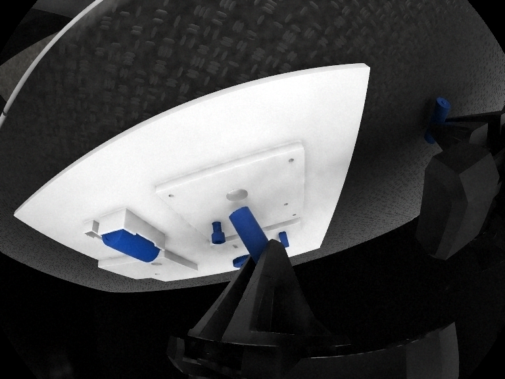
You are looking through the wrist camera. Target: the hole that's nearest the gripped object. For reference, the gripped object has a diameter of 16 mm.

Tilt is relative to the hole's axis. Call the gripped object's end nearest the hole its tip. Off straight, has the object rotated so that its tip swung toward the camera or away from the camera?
Toward the camera
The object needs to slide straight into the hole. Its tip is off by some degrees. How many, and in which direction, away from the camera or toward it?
14 degrees, toward the camera.
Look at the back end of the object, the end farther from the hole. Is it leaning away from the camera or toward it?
Away
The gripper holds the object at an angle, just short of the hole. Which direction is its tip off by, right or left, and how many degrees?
Left, 19 degrees
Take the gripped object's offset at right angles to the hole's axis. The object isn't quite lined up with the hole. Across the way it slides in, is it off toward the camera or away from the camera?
toward
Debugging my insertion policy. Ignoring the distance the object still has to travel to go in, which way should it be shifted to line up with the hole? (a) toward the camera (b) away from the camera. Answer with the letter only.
b
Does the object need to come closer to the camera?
No.
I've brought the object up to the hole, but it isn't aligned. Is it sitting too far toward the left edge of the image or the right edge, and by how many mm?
The left edge, 1.3 mm
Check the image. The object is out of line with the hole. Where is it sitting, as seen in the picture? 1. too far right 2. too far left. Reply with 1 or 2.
2
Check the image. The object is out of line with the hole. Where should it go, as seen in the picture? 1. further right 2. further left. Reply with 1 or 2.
1
